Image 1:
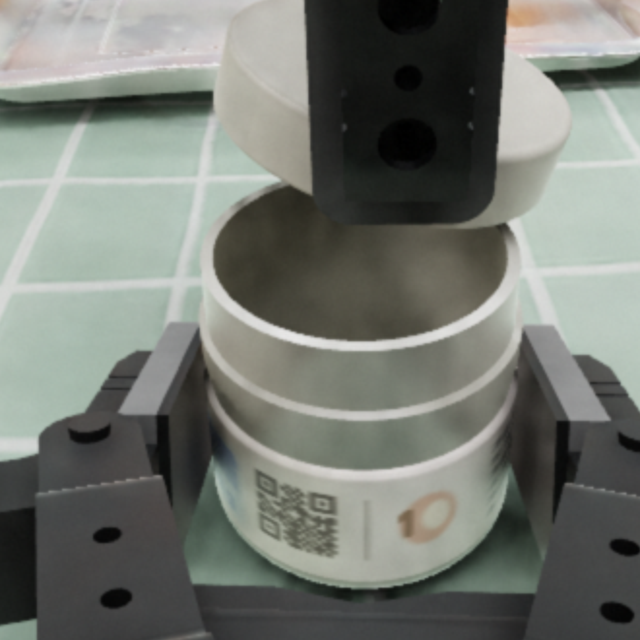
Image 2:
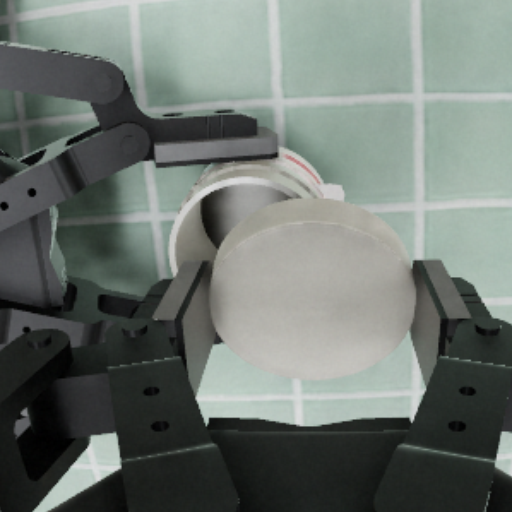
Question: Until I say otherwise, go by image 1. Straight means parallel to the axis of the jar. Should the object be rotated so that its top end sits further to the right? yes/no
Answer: no
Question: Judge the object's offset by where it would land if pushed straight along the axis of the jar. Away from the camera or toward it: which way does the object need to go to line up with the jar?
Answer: toward
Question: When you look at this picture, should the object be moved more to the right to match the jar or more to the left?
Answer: left
